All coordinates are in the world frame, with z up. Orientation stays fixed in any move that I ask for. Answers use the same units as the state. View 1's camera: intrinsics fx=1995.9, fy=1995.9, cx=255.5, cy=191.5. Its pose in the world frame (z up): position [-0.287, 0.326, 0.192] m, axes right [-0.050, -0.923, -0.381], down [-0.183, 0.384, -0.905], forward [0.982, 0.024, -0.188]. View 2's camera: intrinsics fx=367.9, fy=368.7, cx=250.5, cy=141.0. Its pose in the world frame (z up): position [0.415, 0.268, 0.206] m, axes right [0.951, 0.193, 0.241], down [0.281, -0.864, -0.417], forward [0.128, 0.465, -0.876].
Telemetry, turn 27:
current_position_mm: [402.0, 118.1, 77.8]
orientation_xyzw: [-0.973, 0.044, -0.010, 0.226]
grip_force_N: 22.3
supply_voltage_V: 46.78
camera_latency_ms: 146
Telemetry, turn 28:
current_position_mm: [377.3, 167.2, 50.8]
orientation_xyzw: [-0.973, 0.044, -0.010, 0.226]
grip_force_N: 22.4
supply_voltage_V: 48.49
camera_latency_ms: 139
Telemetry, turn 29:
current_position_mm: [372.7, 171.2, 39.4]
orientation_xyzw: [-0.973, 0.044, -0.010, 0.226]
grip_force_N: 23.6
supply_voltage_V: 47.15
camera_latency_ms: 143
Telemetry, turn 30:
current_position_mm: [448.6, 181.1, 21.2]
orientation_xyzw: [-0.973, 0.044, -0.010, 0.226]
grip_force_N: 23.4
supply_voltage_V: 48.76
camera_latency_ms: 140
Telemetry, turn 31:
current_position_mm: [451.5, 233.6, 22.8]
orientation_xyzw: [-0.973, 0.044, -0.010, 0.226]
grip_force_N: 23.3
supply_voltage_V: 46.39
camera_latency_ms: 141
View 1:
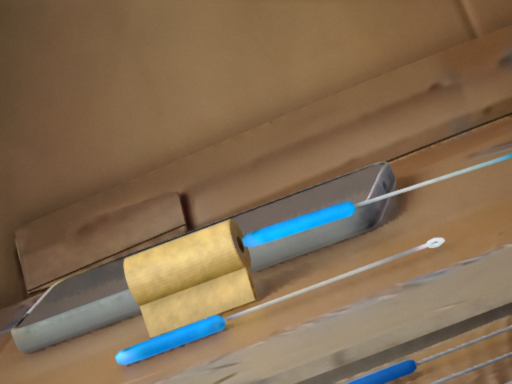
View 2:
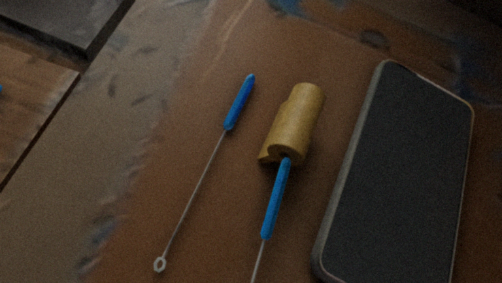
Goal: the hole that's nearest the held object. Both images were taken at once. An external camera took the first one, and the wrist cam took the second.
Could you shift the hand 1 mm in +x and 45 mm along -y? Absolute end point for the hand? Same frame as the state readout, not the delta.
[452.5, 188.6, 22.8]
